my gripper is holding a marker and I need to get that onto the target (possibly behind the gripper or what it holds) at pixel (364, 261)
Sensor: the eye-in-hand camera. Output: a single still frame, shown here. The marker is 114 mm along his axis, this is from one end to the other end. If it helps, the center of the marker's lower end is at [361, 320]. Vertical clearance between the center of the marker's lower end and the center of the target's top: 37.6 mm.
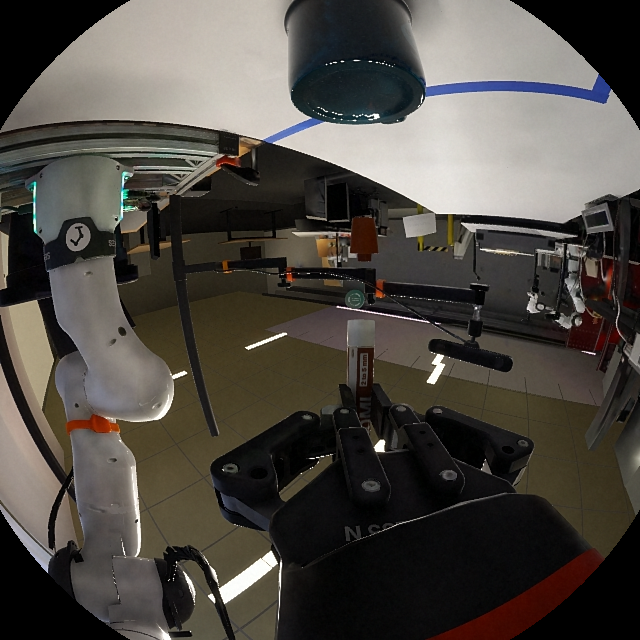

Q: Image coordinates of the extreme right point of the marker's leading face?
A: [375, 320]

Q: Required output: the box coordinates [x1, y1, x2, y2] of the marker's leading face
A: [347, 319, 374, 321]

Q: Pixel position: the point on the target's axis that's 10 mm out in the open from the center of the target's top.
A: [364, 276]

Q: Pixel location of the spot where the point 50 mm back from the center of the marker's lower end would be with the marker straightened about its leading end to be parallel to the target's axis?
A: [359, 387]

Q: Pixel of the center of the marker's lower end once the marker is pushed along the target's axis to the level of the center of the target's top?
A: [361, 262]

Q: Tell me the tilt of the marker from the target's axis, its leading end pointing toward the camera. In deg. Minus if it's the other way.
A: -21

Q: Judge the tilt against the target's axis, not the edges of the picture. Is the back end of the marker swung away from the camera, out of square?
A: No
